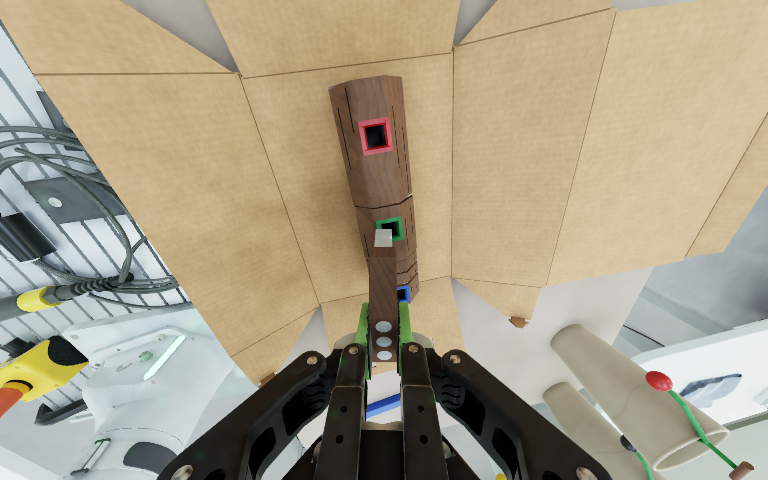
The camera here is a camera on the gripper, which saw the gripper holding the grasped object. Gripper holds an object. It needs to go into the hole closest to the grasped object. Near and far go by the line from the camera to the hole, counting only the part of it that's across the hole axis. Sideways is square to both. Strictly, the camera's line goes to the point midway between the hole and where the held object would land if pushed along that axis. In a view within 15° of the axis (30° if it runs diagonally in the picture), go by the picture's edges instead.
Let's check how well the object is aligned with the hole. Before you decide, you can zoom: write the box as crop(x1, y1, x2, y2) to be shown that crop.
crop(340, 170, 440, 270)
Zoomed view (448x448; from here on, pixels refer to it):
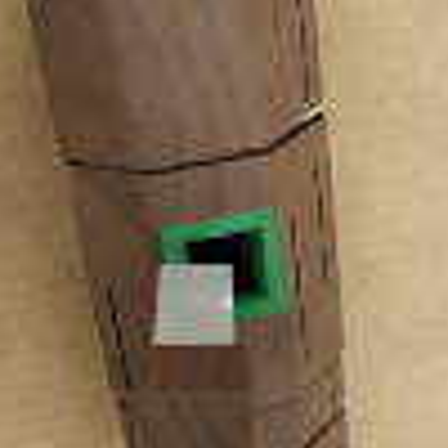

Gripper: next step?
Tilt the object's tail end 10 degrees to the right, pivoting on its leading end. Roll it 6 degrees anticlockwise, as seen from its tail end. Shift the object 0.58 cm to the right and 0.29 cm further from the camera. Then slide it straight in.
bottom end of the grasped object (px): (196, 286)
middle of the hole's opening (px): (225, 271)
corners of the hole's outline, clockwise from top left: (181, 243), (258, 228), (266, 297), (192, 312)
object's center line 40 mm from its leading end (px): (193, 420)
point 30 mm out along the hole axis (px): (261, 348)
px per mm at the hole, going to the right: 5.5
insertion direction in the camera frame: [-0.17, -0.44, 0.88]
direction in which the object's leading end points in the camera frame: [0.01, -0.49, 0.87]
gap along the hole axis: 0.69 cm
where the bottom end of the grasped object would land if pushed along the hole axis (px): (189, 270)
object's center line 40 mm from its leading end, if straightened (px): (243, 405)
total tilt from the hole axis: 10 degrees
